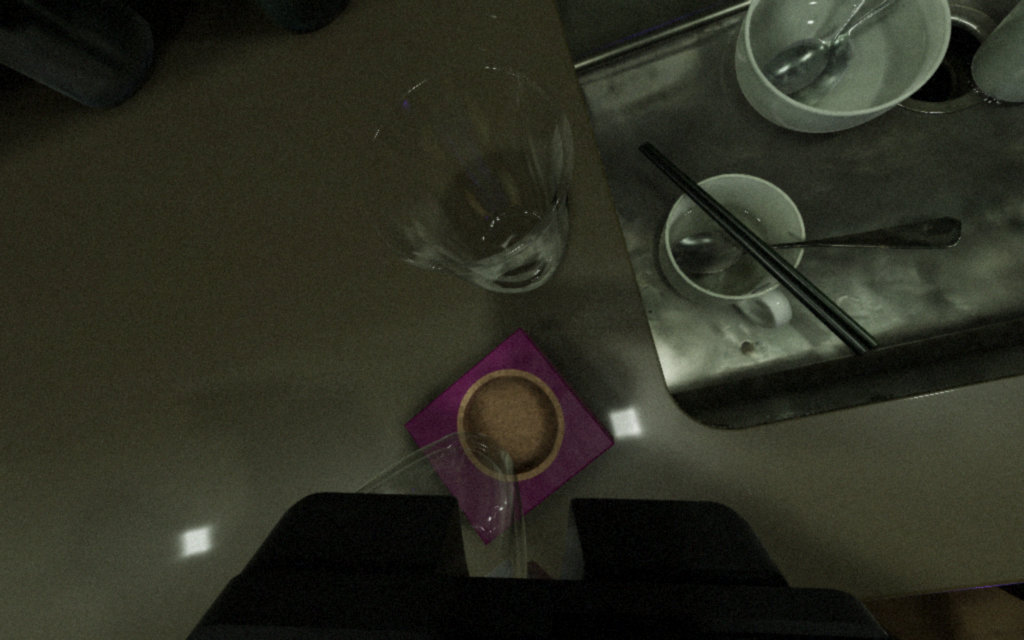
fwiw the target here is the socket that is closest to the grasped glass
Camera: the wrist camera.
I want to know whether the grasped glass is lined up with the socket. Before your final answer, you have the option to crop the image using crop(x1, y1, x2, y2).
crop(330, 340, 630, 640)
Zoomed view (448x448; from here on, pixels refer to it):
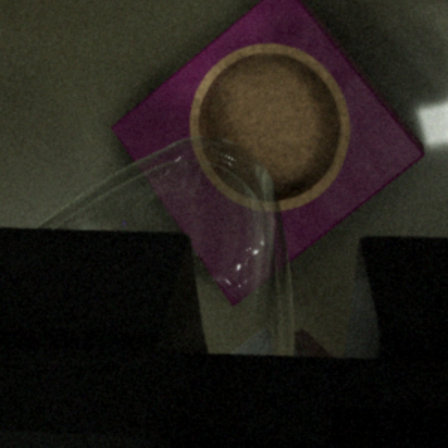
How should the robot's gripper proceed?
Tilt the grasped glass's tail end 3° left and 18° up in the image, pivoting on its leading end. Move the grasped glass 11.9 mm right and 19.5 mm up in the image. Then guide it straight in.
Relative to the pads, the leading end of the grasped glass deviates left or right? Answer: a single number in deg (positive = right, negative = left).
7
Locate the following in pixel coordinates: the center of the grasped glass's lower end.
[210, 197]
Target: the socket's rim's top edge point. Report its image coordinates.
[267, 52]
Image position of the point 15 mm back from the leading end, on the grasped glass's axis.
[197, 224]
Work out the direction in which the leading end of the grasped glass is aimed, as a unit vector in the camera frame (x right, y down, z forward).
[0.16, -0.18, 0.97]
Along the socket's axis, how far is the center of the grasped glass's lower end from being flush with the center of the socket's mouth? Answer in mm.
Can't tell exactly from nearly end-on: about 11 to 36 mm. A look from the side would settle it.
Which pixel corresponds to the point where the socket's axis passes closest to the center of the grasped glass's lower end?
[245, 138]
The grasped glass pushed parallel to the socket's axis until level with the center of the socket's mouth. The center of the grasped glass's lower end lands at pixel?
[237, 177]
